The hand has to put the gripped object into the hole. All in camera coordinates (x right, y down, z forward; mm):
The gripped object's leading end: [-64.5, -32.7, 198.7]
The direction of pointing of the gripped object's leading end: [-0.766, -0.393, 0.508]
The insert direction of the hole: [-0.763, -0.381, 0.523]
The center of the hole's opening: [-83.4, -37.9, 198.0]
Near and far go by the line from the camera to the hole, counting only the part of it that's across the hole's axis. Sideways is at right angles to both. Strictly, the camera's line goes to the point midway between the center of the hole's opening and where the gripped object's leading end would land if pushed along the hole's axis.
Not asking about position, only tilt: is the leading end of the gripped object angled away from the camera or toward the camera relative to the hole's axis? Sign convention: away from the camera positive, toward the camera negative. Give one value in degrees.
-1
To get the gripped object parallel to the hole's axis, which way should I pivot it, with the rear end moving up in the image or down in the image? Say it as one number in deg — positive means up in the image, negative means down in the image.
1
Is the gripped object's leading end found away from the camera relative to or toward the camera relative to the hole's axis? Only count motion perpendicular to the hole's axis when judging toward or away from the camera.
Away
